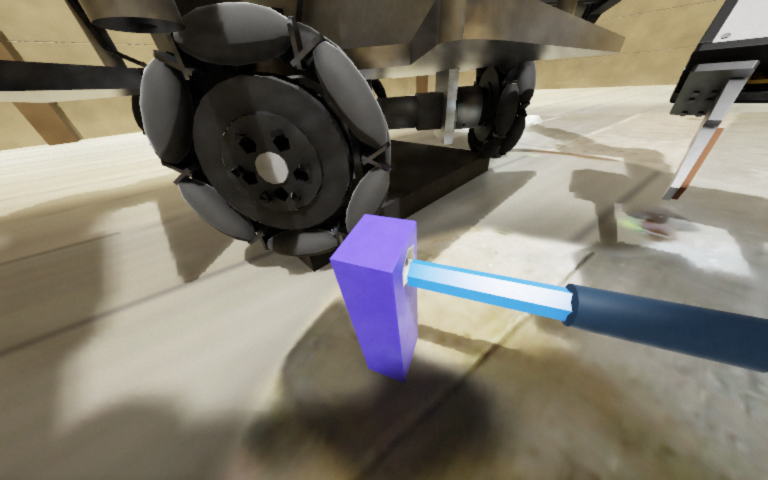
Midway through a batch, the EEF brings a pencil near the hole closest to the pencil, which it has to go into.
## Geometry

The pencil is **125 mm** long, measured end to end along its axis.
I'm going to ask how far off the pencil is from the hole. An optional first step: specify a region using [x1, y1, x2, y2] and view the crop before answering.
[350, 180, 510, 340]
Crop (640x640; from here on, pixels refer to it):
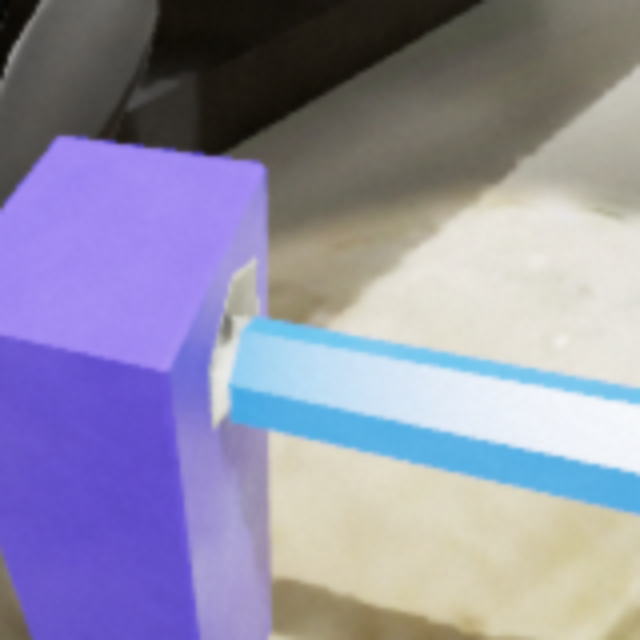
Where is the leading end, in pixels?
[243, 368]
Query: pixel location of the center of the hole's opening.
[235, 341]
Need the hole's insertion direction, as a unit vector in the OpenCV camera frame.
[-0.92, -0.16, 0.34]
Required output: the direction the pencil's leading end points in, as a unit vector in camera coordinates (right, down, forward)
[-0.93, -0.15, 0.34]
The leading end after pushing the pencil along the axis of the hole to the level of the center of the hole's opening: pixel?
[227, 364]
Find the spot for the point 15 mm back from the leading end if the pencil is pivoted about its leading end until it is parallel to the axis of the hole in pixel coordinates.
[423, 407]
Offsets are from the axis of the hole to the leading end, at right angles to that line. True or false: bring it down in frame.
False
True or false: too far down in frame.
True
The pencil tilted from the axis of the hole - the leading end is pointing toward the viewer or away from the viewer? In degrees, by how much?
toward, 0.1°
